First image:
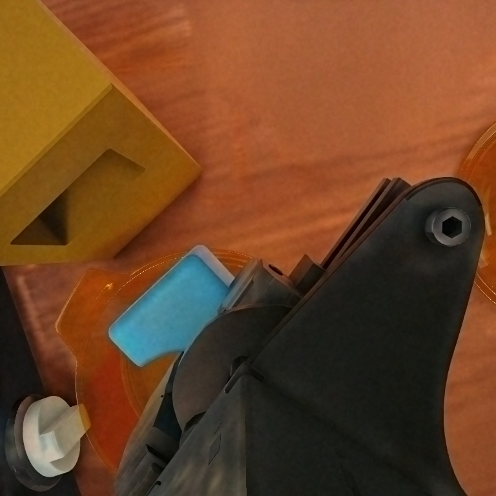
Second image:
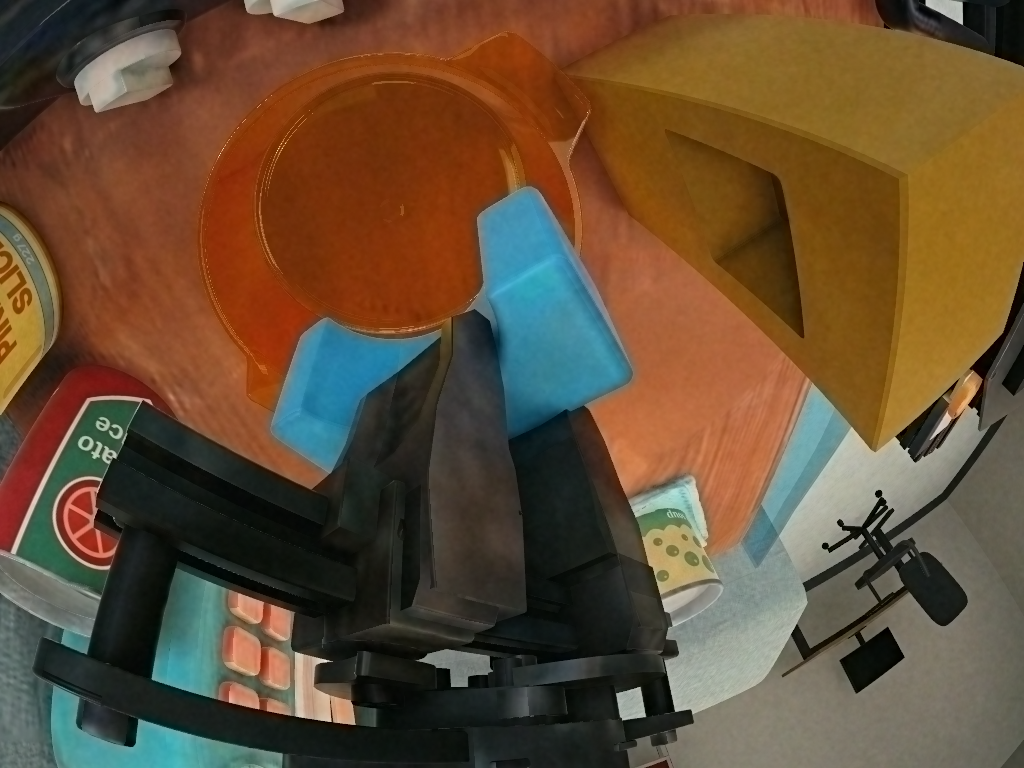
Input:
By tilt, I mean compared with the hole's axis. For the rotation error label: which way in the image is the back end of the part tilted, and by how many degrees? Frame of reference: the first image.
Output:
Right, 2°
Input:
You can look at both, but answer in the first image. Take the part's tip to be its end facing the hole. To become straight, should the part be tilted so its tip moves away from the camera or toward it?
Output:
It should be tilted so its tip moves away from the camera.
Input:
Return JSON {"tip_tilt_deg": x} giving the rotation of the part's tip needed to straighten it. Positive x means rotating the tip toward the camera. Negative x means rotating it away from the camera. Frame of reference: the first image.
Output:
{"tip_tilt_deg": -8}
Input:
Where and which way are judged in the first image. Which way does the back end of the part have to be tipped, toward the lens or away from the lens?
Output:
Toward the lens
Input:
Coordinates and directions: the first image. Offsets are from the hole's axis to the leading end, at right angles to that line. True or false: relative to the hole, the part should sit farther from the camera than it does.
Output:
False
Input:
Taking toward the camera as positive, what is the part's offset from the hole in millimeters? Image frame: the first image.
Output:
-9.4 mm
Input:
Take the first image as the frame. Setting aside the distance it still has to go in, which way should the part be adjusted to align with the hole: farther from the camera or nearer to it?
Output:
Nearer
